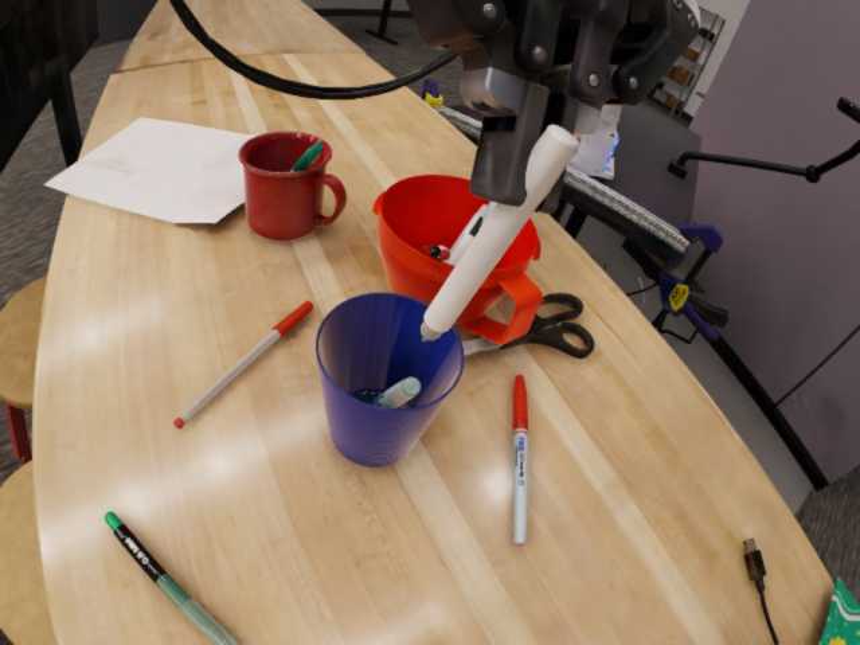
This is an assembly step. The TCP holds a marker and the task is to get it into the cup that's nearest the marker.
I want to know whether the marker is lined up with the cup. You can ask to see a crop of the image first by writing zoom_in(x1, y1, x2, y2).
zoom_in(160, 230, 570, 640)
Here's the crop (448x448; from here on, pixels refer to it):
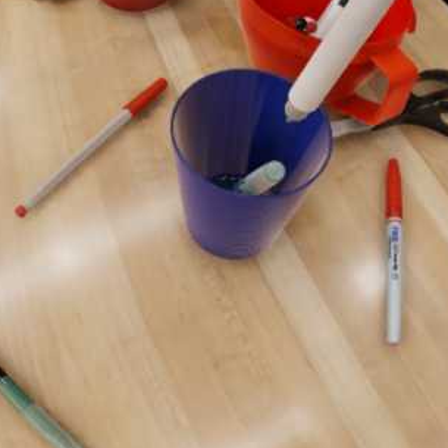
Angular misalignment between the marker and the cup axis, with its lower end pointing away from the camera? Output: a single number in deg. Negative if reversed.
1
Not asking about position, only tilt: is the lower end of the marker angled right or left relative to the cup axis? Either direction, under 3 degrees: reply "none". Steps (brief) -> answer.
Lower end at [287, 121]
50 mm back along its center line: [347, 33]
If it were straight, that would be at [319, 21]
The difference has a component of 30.3 px right
At about 3.19 px/mm, that's 30.3 / 3.19 = 9.5 mm
Its rear end leans asin(9.5 / 50) = 11° that way, so its lower end points left
Answer: left
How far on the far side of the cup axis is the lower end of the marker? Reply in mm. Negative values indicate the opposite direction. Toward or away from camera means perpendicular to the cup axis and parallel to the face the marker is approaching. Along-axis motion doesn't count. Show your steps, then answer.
Lower end at [287, 121], cup at [253, 126]
Gap along the axis ≈ 44.7 mm
Pushed straight in, it lands at [268, 183]
Its miss has a component of 50.6 px toward the camera
Scale that way ≈ 1.69 px/mm
Offset = 50.6 / 1.69 = 29.9 mm
Answer: -29.9
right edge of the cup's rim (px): [329, 147]
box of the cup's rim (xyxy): [173, 70, 329, 194]
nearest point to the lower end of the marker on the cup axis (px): [268, 61]
